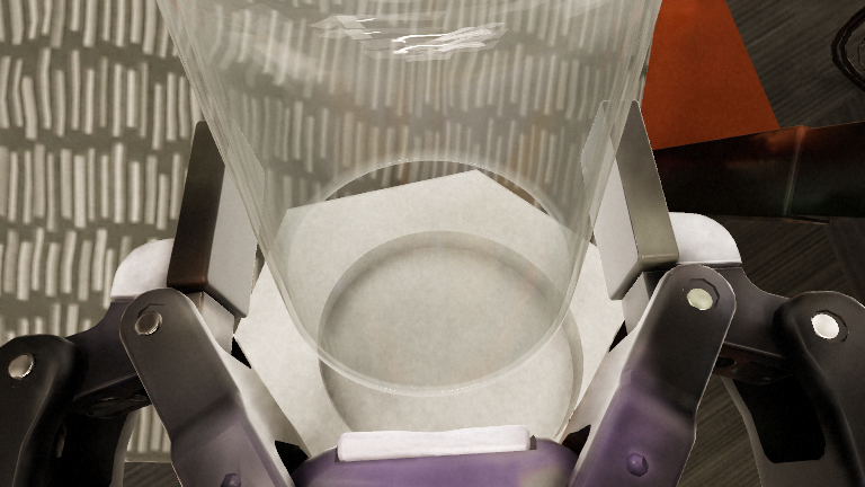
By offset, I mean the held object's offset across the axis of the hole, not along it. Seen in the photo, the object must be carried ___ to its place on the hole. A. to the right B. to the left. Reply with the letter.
A

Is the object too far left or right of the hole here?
left

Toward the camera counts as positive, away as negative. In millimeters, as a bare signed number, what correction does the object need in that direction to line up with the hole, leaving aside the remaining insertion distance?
6.0

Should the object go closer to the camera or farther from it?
Closer

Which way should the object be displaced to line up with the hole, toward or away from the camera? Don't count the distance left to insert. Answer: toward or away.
toward

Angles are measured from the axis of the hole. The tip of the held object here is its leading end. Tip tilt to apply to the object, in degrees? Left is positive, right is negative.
+8°

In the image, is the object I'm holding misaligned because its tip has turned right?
Yes
